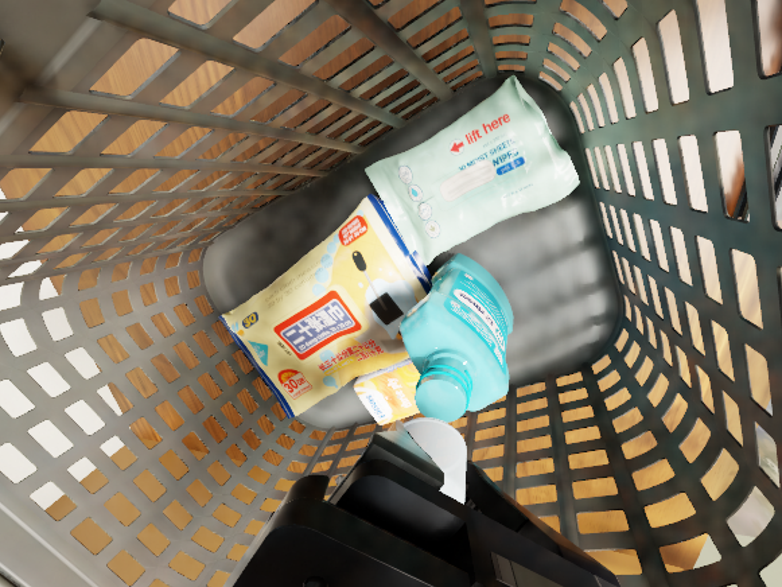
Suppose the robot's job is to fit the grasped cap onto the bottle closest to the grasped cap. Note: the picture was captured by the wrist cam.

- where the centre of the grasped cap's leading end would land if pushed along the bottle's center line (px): [438, 412]
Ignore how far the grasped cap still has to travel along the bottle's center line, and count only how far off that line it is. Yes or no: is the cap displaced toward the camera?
No
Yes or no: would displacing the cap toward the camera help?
Yes
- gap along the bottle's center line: 2.38 cm
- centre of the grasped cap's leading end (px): [428, 443]
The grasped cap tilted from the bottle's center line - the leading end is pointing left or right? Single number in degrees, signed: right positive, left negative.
-8
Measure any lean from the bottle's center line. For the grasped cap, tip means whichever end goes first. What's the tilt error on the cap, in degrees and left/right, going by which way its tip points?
8° left
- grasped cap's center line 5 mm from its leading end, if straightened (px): [425, 451]
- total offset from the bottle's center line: 0.57 cm
